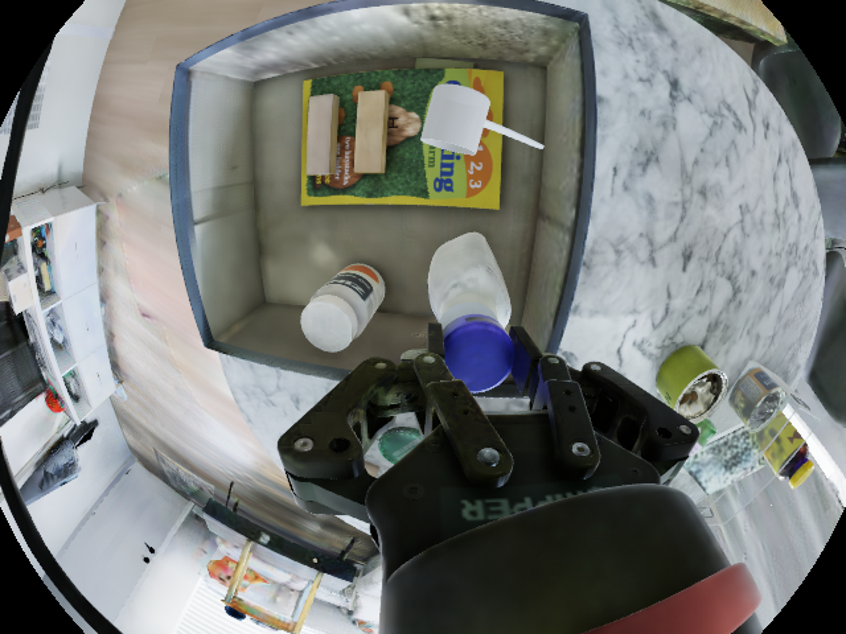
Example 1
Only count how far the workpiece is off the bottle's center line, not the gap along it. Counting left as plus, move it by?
2.3 mm
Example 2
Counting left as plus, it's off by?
-2.3 mm
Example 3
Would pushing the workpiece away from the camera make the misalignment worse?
Yes
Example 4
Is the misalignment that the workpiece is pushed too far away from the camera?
Yes
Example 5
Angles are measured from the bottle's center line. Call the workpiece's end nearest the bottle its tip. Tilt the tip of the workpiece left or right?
Right
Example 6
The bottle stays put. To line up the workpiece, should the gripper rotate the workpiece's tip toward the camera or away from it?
Rotate the tip 6° toward the camera.
